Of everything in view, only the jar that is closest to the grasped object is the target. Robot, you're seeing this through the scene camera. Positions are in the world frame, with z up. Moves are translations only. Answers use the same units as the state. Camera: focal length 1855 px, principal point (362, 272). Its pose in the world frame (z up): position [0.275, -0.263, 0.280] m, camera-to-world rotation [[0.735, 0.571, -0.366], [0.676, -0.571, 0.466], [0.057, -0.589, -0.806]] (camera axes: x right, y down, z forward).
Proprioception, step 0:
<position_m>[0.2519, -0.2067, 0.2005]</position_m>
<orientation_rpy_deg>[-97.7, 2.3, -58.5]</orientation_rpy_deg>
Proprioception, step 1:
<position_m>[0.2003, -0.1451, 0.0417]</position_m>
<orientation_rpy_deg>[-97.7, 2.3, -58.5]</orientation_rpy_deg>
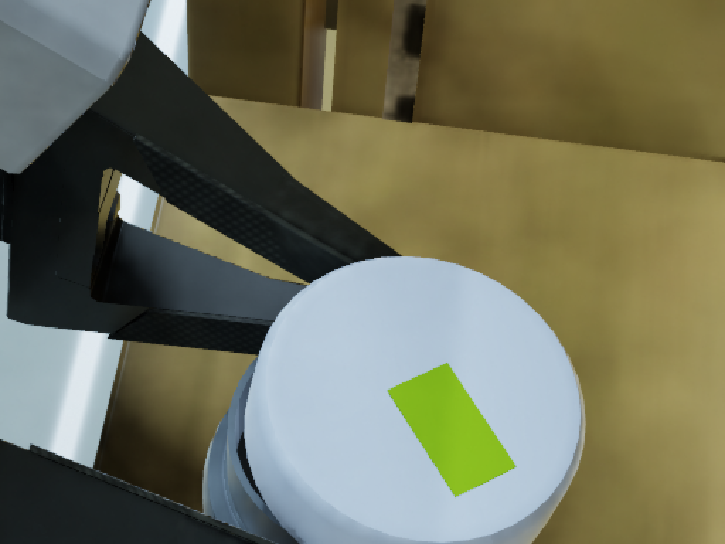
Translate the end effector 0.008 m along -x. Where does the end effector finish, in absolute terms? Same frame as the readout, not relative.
[0.1923, -0.1451, 0.0417]
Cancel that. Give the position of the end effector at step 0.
[0.2519, -0.2067, 0.2005]
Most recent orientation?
[-97.7, 2.3, -58.5]
